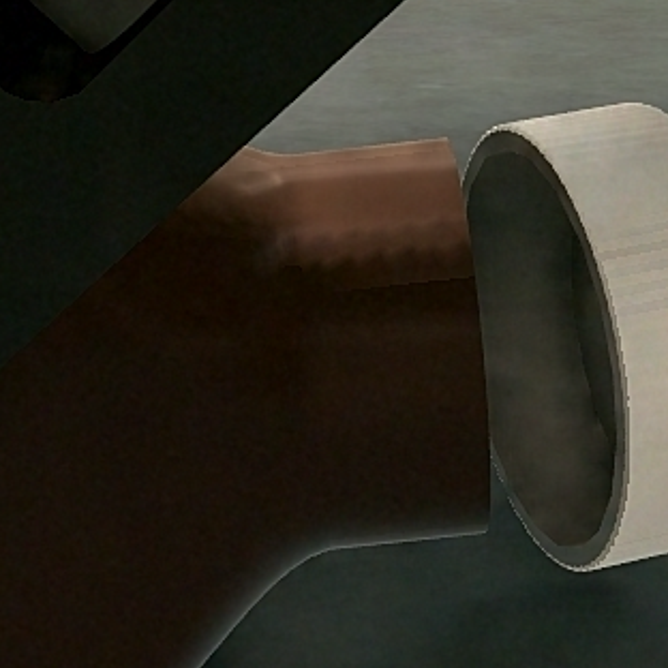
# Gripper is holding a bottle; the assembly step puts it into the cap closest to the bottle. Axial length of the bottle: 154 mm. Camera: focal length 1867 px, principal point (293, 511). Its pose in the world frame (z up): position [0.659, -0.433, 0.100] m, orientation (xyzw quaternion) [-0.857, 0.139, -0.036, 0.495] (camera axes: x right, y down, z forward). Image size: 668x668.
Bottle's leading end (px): (463, 337)
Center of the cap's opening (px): (532, 351)
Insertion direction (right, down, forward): [0.96, -0.20, 0.20]
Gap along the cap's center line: 6.6 mm
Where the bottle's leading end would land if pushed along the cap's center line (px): (534, 323)
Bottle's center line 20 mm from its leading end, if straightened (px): (244, 380)
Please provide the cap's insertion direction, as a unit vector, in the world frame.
[1.00, 0.00, 0.00]
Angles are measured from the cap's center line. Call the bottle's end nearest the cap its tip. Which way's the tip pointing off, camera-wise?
Toward the camera.
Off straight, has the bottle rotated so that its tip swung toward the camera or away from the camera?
Toward the camera
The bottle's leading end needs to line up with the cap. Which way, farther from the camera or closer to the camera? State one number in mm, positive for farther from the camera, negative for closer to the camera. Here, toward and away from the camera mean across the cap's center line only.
1.8
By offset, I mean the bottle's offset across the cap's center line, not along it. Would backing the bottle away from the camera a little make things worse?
No
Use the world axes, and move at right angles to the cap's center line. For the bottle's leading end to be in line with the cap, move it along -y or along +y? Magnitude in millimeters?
0.5 mm +y
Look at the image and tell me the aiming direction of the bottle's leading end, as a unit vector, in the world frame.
[0.97, -0.24, 0.02]
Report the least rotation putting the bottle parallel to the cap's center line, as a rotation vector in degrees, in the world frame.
[0, 1, 14]
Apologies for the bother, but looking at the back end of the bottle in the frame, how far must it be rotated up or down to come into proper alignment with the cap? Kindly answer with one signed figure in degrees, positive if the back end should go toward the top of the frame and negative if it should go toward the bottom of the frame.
-5°
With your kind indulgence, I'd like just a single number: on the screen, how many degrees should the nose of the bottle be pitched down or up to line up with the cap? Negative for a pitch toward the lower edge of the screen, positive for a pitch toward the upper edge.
+5°
